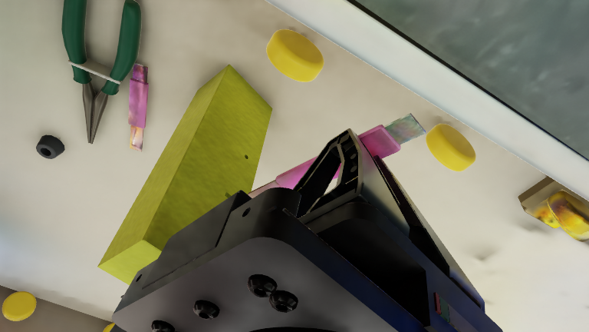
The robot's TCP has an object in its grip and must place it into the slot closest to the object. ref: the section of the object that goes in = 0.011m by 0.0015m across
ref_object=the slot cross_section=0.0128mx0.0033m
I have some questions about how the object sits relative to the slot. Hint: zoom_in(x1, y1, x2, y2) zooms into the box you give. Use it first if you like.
zoom_in(200, 140, 310, 250)
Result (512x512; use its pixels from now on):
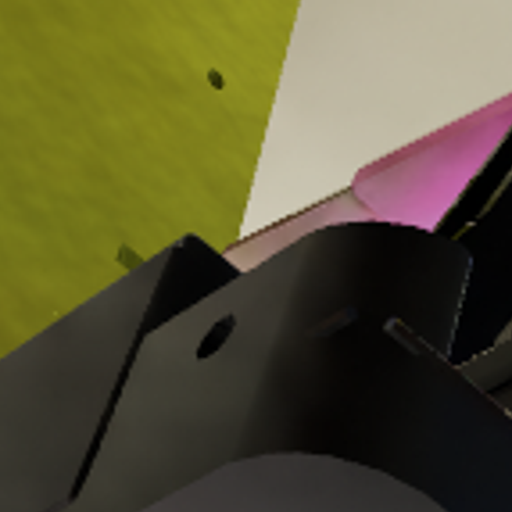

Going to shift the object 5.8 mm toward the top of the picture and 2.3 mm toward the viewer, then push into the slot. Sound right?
Not yet. Tilt the object's rear end 2 deg toward the top of the picture and 12 deg away from the viewer, pivoting on its leading end. Twist it 3 deg anticlockwise, as seen from its rear end. Then make that move, and guide it straight in.

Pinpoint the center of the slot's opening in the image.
(155, 280)

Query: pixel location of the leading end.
(254, 277)

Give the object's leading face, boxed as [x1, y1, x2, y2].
[220, 245, 288, 308]

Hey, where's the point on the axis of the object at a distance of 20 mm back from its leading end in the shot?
(358, 228)

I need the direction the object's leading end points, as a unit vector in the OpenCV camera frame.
[-0.68, 0.34, 0.65]

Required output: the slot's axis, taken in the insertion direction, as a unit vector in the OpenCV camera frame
[-0.76, 0.43, 0.48]

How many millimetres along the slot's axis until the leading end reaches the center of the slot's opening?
12.1 mm

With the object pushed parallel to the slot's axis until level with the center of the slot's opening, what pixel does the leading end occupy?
(187, 314)

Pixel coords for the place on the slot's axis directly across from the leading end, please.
(222, 242)
